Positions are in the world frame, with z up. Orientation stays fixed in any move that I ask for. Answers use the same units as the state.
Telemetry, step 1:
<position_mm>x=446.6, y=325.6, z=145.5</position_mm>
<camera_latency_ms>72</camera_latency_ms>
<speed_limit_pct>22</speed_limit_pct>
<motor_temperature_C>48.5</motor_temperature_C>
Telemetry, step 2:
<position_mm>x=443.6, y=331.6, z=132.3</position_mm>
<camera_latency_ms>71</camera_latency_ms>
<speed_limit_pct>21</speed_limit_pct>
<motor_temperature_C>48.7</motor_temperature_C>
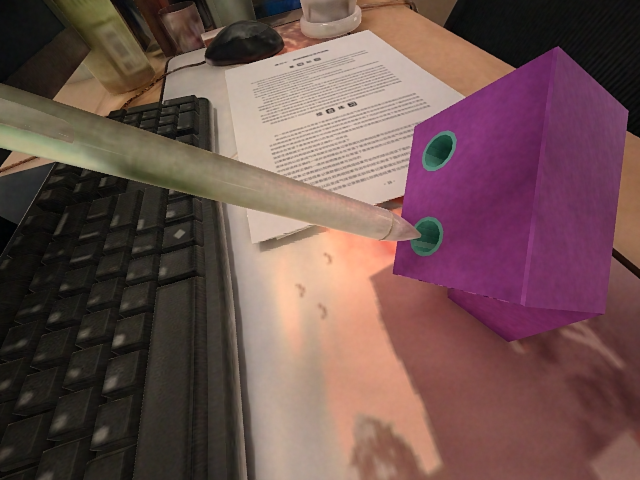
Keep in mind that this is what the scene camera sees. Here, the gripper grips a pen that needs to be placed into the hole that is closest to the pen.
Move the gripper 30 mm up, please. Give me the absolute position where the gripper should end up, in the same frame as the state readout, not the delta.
x=443.6, y=331.6, z=162.3
